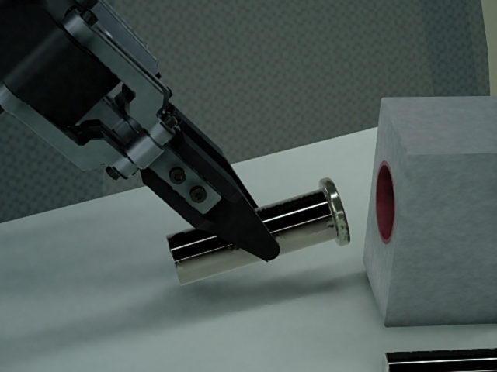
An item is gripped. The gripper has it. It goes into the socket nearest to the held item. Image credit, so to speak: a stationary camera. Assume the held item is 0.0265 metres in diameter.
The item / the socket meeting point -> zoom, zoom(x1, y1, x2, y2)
zoom(120, 50, 430, 360)
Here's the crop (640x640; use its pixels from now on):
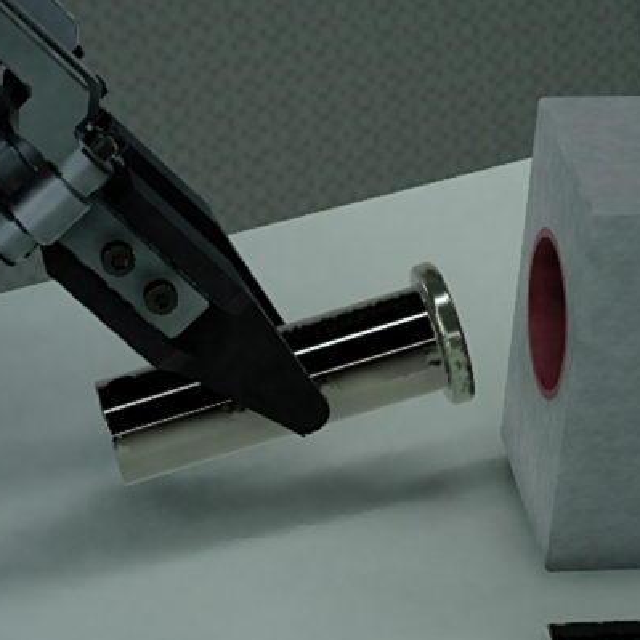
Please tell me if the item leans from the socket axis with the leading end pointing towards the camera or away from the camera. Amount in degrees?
Towards, 3 degrees
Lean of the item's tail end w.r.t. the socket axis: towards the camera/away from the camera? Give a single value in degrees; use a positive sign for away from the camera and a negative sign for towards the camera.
3
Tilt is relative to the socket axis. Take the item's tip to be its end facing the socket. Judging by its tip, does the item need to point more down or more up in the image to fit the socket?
down
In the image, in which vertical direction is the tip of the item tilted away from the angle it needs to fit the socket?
Up
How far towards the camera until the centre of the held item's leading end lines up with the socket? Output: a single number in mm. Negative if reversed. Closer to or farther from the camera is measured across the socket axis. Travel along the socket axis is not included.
16.4
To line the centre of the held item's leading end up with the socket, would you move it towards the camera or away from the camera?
Towards
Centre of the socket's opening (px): x=546, y=313
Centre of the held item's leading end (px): x=452, y=330
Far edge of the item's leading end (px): x=442, y=329
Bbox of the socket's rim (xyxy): [528, 236, 565, 391]
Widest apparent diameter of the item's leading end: 146 px
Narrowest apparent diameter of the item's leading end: 20 px
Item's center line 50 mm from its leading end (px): x=188, y=410
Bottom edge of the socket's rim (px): x=548, y=391
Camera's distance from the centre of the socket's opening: 40.0 cm
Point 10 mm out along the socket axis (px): x=490, y=315
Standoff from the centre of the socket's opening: 13.5 mm
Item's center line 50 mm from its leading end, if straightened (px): x=177, y=336
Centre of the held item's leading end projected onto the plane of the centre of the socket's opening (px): x=525, y=328
